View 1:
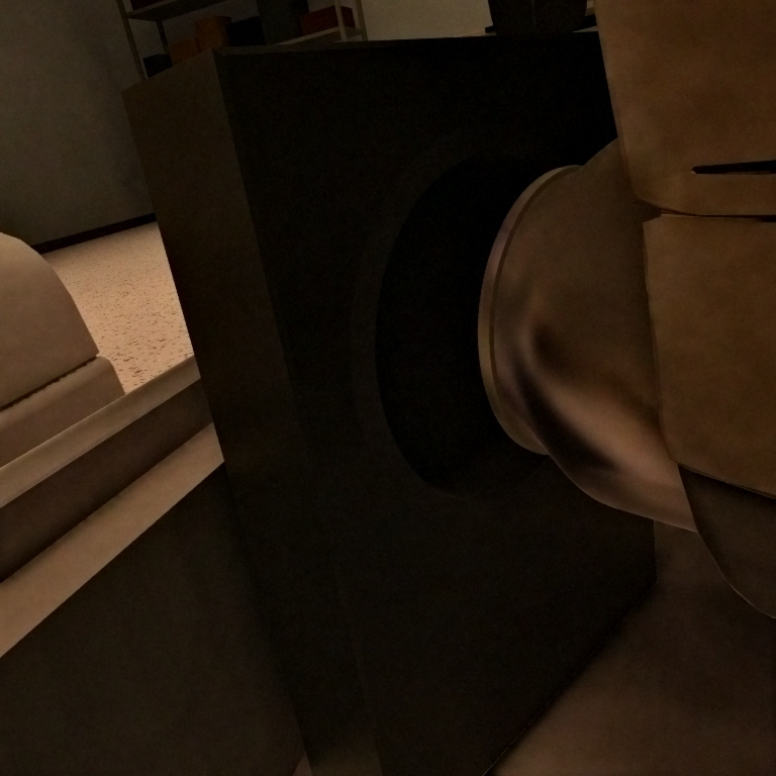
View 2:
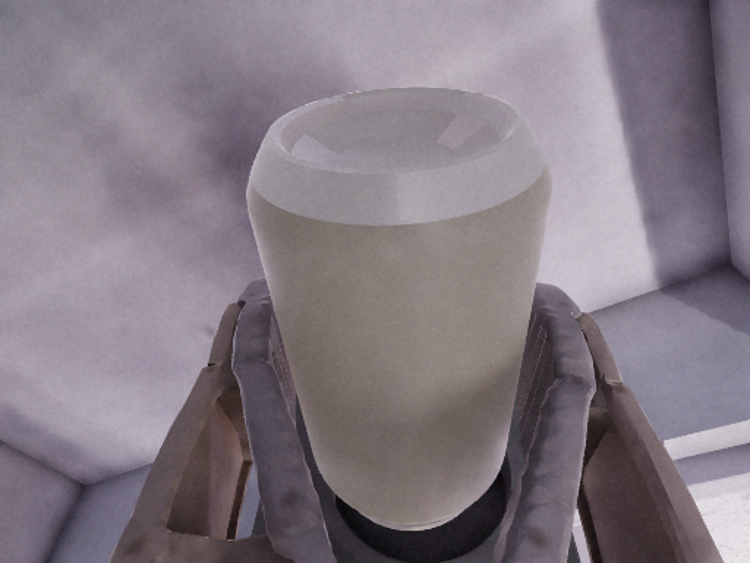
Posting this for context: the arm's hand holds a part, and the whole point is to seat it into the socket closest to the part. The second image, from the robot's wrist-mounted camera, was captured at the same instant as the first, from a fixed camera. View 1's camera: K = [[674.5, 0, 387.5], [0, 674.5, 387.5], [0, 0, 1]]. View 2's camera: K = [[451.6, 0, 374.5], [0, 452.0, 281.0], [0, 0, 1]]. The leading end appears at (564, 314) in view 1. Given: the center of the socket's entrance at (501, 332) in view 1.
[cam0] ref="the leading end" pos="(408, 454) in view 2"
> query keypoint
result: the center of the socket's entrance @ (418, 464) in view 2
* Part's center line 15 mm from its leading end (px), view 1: (638, 320)
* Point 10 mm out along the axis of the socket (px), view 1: (543, 336)
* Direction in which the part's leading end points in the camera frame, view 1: [-0.69, -0.15, 0.71]
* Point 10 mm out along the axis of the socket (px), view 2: (418, 450)
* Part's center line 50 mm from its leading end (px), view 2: (404, 361)
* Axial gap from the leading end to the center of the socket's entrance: 12.8 mm
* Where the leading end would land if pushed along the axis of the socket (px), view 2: (409, 472)
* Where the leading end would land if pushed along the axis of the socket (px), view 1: (510, 311)
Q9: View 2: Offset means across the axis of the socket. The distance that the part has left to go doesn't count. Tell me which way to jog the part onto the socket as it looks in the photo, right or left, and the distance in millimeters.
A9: Right, 3.8 millimeters
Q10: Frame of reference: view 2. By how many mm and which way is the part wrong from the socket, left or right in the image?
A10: 3.8 mm left
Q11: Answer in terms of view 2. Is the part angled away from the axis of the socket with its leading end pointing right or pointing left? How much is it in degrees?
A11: 0°
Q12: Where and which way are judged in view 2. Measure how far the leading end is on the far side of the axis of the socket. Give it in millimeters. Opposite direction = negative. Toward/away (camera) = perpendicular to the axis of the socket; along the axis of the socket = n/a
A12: -3.4
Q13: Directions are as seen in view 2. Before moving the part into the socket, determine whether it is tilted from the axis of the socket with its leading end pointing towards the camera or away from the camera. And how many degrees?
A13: Towards, 2°
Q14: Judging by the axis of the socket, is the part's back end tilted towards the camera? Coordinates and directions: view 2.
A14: No
